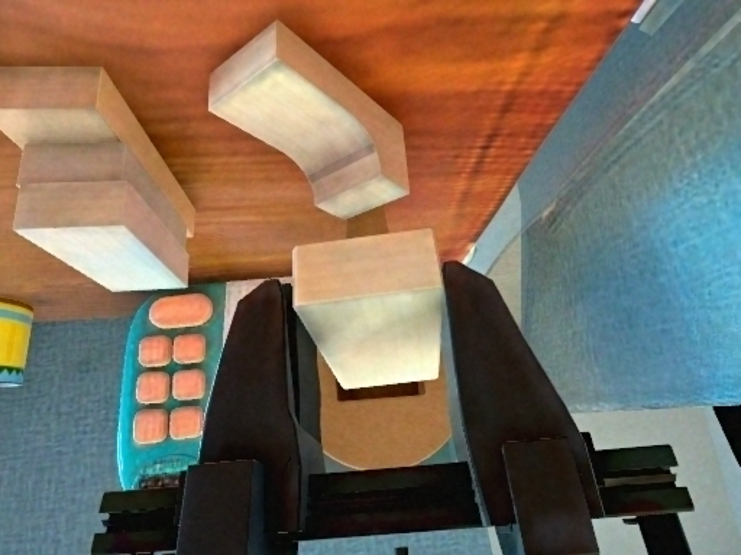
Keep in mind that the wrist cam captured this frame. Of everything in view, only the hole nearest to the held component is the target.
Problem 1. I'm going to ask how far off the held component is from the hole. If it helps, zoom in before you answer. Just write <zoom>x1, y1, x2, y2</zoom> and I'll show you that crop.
<zoom>290, 250, 500, 460</zoom>
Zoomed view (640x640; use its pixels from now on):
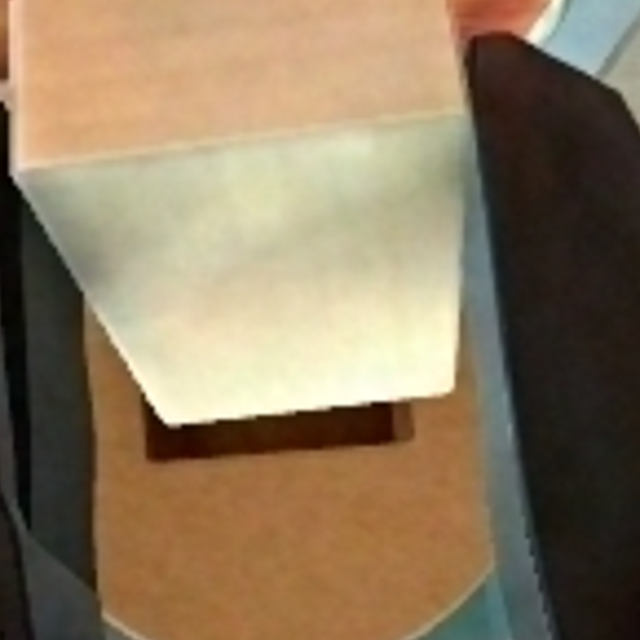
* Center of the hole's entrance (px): (275, 375)
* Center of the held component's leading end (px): (301, 342)
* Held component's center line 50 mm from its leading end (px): (248, 124)
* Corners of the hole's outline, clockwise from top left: (136, 310), (398, 292), (415, 442), (144, 463)
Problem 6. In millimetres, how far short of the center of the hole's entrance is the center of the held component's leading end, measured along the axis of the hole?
Can't tell exactly when looking along the axis: probably 28 to 47 mm. A side view would settle it.
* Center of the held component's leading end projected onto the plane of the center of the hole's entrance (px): (274, 376)
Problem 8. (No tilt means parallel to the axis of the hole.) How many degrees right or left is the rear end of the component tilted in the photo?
10° left.
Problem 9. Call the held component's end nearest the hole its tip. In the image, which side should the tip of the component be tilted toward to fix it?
Left
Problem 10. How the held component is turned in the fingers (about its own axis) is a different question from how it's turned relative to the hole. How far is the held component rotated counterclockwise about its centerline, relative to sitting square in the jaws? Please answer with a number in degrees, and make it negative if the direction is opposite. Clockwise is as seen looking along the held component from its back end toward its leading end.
1
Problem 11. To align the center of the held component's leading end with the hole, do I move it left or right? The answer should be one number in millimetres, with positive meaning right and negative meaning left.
0.0
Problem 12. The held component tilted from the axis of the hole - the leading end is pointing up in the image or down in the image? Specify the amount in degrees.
Down, 11°
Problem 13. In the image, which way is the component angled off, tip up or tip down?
Tip down
